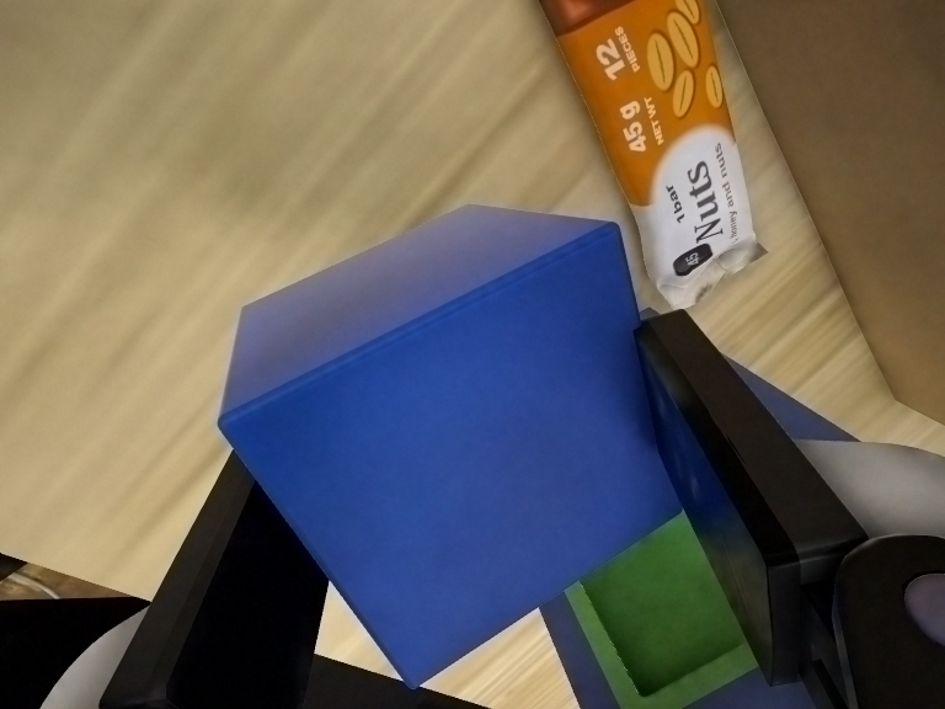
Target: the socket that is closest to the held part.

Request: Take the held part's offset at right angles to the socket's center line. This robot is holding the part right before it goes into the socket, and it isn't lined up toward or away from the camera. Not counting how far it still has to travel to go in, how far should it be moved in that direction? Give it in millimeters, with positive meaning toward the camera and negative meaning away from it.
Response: -5 mm

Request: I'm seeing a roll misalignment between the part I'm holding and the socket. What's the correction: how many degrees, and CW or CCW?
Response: 9° CW

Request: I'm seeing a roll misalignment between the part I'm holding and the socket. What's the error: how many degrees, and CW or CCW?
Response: 9° CCW

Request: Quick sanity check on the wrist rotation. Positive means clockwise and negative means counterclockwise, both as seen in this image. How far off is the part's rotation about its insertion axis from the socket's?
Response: -9°

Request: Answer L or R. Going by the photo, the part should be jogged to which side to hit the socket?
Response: R

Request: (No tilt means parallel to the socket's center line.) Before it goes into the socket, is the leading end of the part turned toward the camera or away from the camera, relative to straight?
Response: toward

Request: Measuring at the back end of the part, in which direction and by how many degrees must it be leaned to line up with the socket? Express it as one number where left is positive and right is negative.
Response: +4°
